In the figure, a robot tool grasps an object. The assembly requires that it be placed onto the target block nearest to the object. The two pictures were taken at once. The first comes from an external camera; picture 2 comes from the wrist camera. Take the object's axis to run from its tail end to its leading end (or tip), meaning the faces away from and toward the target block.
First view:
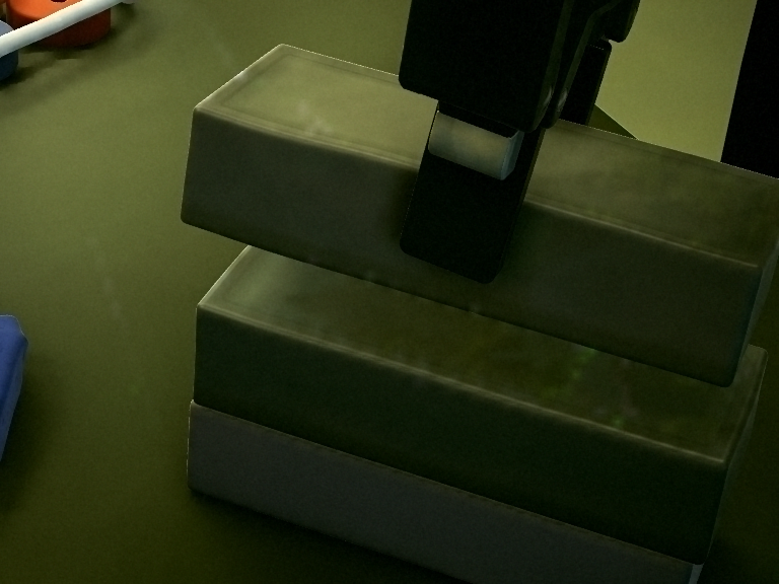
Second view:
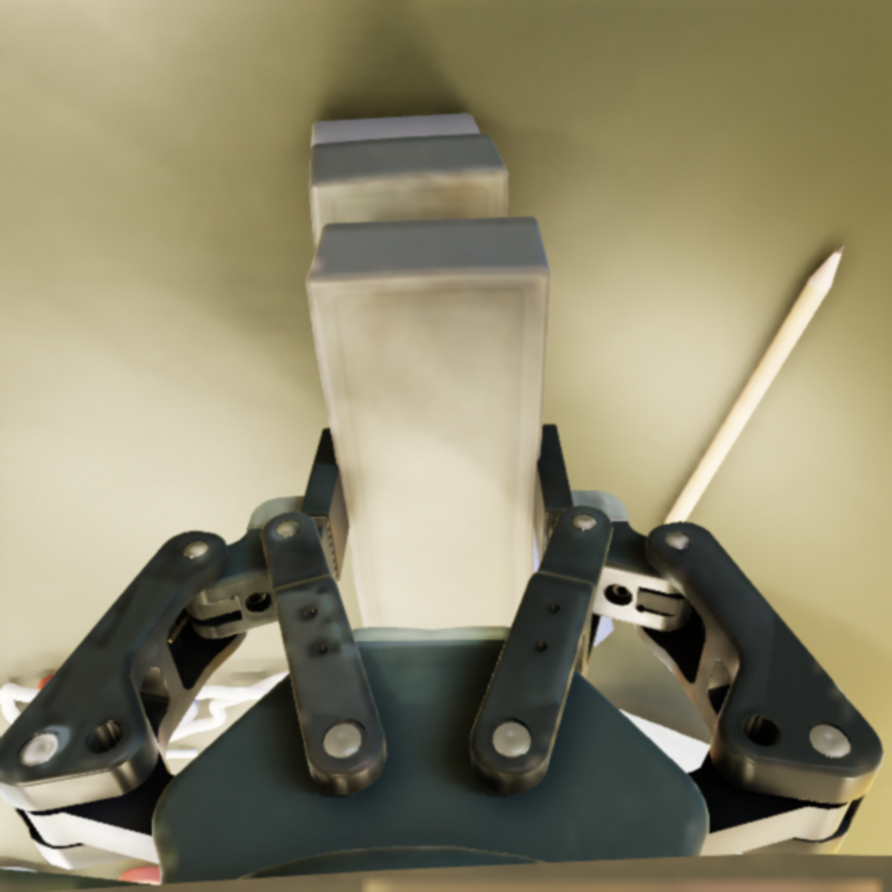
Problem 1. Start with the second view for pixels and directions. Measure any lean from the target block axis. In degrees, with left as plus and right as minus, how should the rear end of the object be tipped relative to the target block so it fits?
-6°
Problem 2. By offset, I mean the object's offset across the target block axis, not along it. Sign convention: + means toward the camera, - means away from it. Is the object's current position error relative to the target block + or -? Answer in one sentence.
The error is -.
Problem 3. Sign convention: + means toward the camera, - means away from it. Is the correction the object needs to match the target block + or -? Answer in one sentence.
The correction is +.
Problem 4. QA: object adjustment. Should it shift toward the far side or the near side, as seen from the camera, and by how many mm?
Near side, 3.8 mm
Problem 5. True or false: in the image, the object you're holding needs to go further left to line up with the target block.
True
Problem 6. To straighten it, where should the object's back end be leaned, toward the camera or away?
It should be leaned away from the camera.
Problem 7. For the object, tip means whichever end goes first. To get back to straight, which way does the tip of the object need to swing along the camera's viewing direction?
Toward the camera
